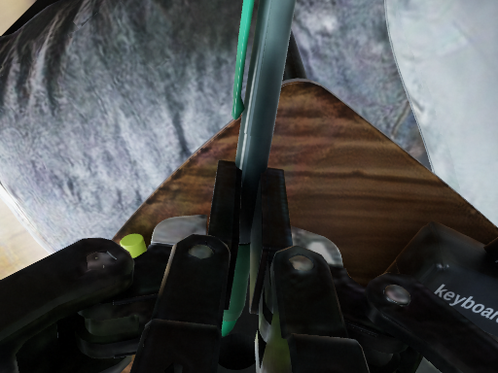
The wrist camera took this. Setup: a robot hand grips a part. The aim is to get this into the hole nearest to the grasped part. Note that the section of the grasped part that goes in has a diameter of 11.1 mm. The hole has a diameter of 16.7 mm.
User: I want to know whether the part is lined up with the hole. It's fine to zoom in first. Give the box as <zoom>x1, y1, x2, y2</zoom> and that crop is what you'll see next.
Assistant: <zoom>150, 243, 280, 373</zoom>
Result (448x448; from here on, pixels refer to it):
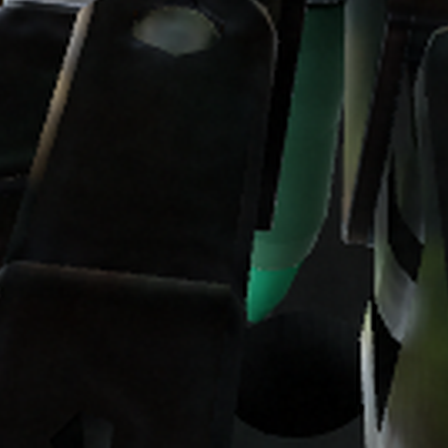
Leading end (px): (254, 315)
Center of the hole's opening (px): (299, 371)
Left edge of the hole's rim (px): (218, 377)
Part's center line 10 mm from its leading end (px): (265, 249)
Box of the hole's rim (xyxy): [219, 312, 379, 437]
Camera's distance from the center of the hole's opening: 17.0 cm
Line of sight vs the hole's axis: 43 degrees
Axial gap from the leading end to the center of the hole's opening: 2.4 mm
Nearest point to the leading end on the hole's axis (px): (298, 354)
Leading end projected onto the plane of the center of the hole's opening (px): (255, 332)
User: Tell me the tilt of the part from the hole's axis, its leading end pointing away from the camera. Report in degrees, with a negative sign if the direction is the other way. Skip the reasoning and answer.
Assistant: 5
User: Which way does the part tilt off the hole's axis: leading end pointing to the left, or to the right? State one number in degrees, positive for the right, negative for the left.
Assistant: -8
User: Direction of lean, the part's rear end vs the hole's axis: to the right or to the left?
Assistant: Right
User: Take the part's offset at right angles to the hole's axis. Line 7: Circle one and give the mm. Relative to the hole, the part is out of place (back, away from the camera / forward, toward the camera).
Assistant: Back, away from the camera, 5.8 mm
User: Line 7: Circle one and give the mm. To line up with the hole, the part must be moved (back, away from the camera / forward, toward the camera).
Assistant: Forward, toward the camera, 5.8 mm
